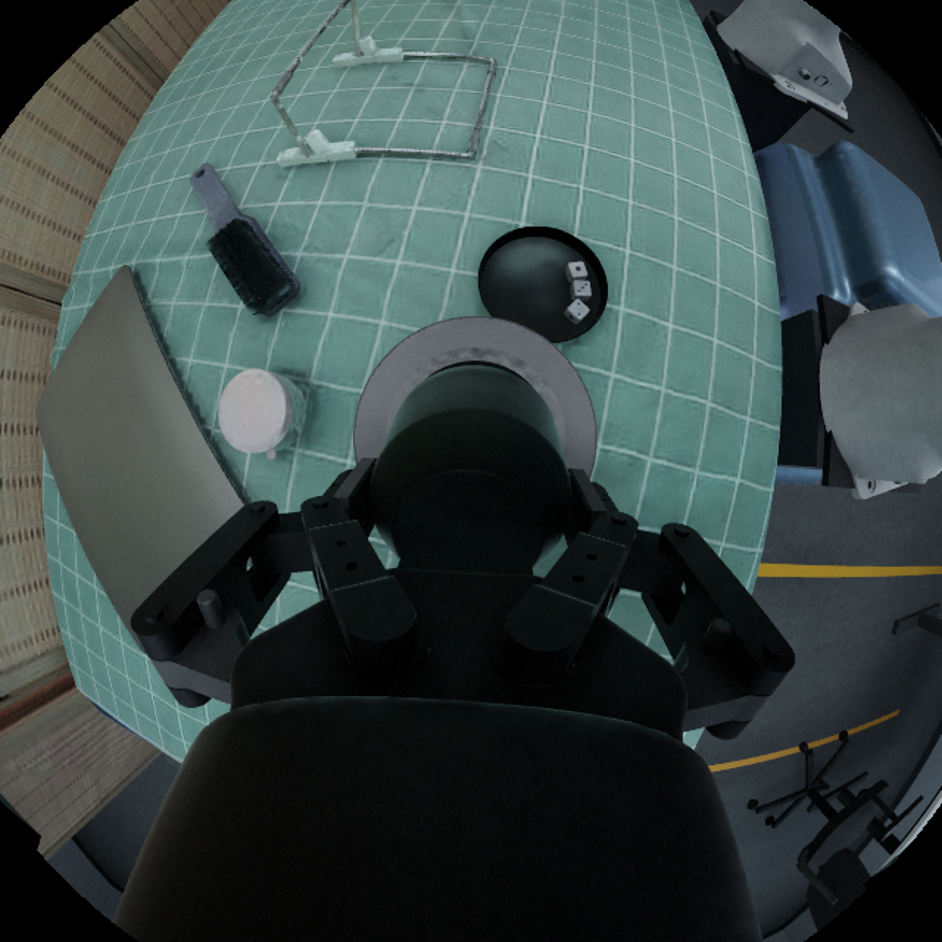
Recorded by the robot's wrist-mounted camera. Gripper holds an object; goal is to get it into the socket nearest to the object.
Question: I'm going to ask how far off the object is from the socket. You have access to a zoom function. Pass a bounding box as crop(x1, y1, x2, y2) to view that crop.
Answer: crop(310, 230, 670, 590)
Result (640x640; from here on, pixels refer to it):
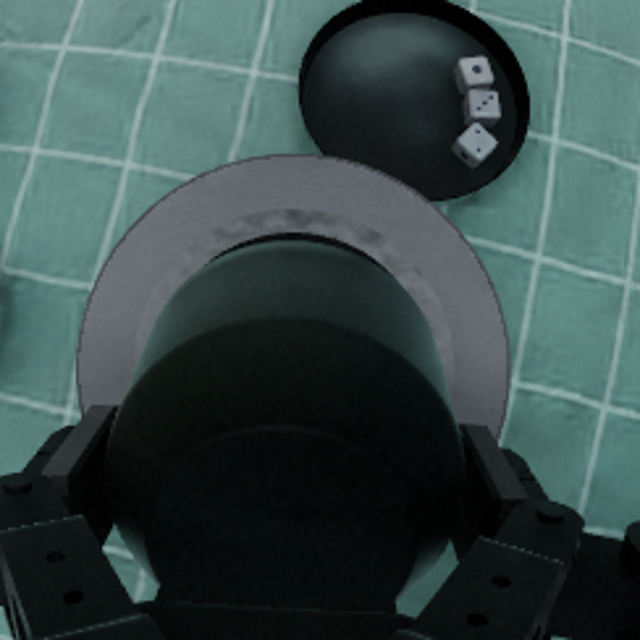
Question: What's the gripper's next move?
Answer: Swing the object's upper end 24° toward the top of the picture, pivoting on its leading end. Move the object 5.9 mm toward the top of the picture. Then guide it straight in.
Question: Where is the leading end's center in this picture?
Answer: (291,389)
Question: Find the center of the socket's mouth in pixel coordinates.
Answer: (293,367)
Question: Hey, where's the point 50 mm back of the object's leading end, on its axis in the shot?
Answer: (283,495)
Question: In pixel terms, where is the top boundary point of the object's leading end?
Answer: (289,240)
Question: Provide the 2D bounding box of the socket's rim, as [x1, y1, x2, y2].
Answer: [156, 232, 429, 504]
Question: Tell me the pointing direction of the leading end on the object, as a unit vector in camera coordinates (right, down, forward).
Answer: [0.04, -0.45, 0.89]
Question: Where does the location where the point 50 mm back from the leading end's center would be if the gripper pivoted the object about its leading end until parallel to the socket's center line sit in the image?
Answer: (288,389)
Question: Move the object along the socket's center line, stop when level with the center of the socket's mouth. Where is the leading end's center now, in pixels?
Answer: (292,388)
